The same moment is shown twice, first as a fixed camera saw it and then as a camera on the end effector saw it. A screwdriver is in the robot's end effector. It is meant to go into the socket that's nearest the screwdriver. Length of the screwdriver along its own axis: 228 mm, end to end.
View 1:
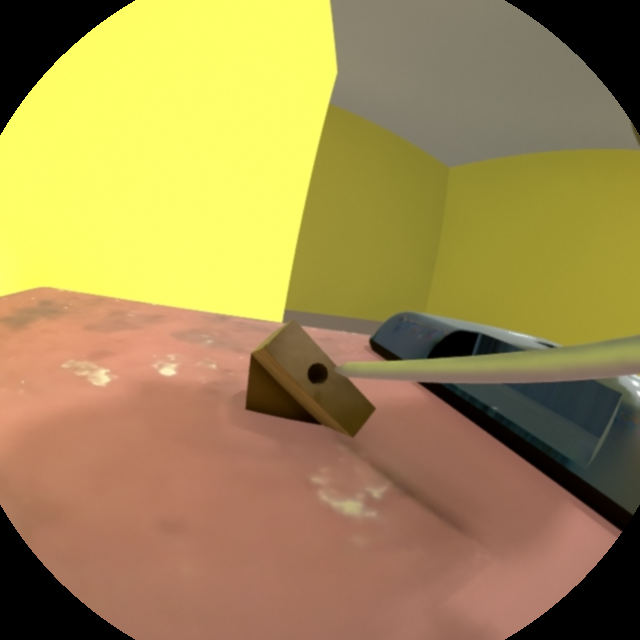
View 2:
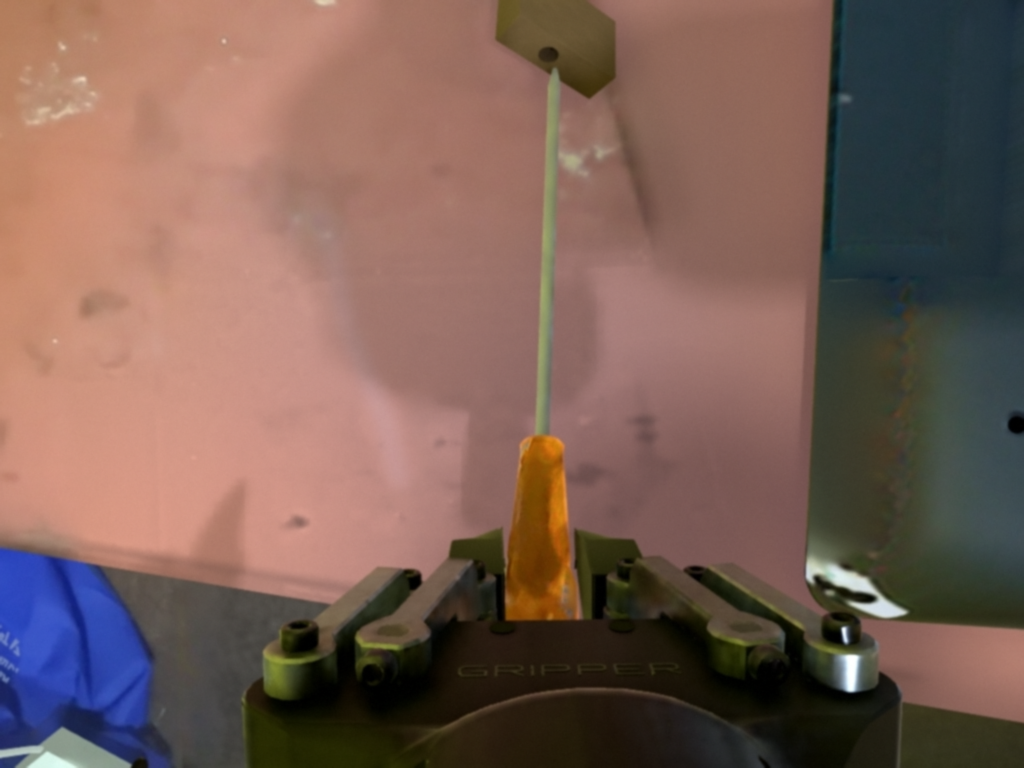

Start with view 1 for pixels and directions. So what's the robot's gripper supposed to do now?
Move the screwdriver 1.3 mm toward the bottom of the picture and 2.7 mm toward the viewer. Then guide it straight in.
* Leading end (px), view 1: (336, 369)
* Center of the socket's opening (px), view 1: (317, 373)
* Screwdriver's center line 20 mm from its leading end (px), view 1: (374, 370)
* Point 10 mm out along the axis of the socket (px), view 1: (330, 374)
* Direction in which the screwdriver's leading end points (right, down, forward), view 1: [-0.39, 0.16, 0.91]
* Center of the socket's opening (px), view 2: (548, 54)
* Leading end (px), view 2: (554, 69)
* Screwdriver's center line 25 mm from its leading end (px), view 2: (552, 126)
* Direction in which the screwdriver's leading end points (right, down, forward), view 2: [0.05, -0.93, 0.38]
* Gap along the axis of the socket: 8.4 mm
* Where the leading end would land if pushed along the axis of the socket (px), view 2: (555, 51)
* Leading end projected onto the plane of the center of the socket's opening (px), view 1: (325, 369)
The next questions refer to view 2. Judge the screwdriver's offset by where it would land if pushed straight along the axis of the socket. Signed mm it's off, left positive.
-2.5 mm
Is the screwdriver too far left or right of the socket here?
right
